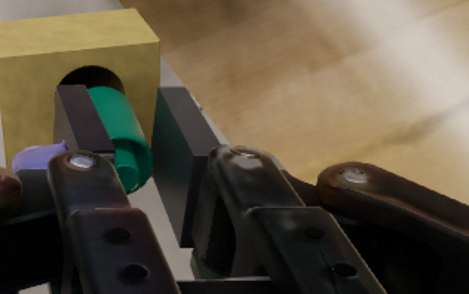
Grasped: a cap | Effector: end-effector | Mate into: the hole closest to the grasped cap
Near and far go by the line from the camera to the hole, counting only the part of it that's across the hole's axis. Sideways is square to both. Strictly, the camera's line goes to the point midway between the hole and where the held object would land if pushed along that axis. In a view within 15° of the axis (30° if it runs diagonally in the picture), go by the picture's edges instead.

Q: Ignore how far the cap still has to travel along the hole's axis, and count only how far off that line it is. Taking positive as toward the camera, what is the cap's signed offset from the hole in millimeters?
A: -6 mm
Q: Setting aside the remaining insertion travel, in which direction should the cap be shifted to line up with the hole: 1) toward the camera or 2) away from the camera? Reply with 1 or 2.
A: 1
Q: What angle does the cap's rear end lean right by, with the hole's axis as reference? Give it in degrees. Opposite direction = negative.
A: +1
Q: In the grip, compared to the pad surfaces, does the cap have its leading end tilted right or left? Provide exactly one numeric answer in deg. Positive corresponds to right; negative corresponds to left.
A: -1
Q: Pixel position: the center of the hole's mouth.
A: x=89, y=99
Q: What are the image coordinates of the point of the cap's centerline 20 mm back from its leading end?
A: x=112, y=149
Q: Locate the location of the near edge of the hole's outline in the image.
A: x=77, y=68
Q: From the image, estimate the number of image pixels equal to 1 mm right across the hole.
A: 3.7
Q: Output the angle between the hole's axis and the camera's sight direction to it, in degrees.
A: 23°
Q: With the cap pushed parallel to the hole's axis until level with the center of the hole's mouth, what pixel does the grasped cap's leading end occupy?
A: x=99, y=118
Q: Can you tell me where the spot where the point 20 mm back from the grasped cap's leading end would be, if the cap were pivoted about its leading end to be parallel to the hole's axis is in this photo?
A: x=111, y=149
